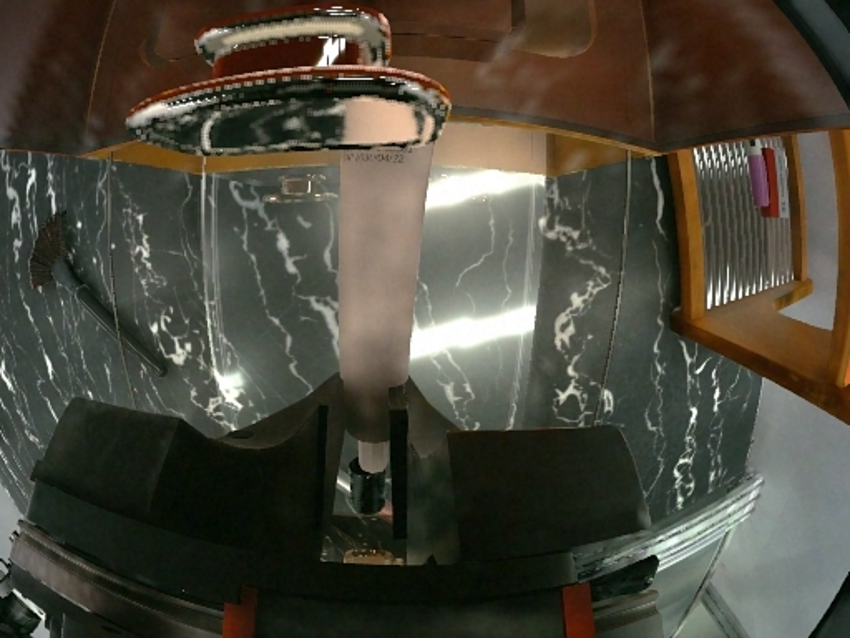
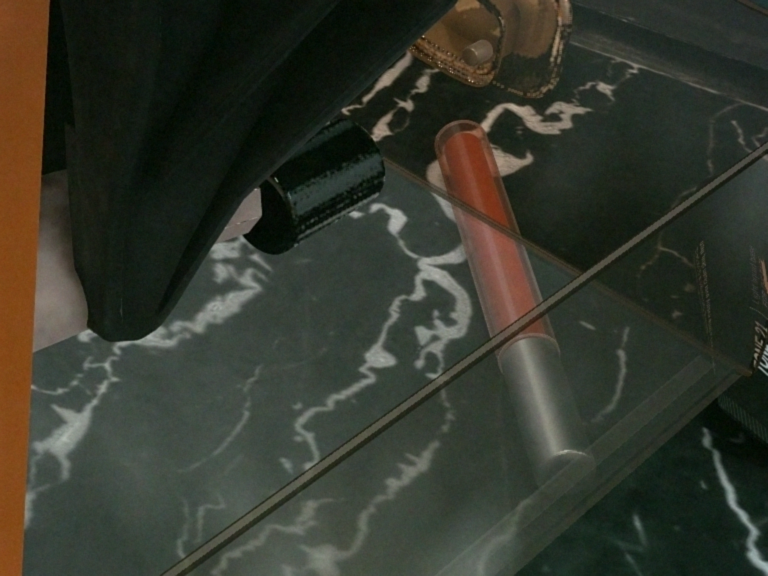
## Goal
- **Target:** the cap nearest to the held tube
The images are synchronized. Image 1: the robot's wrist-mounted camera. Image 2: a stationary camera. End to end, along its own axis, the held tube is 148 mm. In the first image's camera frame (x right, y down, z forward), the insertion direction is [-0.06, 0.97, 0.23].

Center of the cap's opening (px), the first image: (367, 465)
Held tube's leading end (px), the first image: (373, 462)
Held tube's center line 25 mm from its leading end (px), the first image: (373, 421)
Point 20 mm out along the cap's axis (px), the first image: (367, 429)
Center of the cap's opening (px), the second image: (259, 210)
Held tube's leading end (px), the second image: (235, 197)
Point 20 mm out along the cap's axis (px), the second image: (178, 254)
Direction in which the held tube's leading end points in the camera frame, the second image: [0.62, -0.25, 0.74]
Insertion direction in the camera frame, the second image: [0.65, -0.40, 0.65]
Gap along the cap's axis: 4 mm
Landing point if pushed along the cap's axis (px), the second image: (249, 189)
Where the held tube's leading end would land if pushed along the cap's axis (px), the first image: (373, 469)
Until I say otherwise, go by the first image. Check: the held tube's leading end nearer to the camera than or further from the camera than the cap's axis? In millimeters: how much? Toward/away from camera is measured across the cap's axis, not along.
Nearer, 3 mm
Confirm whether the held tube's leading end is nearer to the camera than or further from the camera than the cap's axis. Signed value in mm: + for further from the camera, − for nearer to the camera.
-3
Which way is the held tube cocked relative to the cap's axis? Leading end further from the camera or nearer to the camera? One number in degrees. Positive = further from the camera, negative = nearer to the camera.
10
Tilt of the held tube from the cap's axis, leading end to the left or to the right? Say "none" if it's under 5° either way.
none
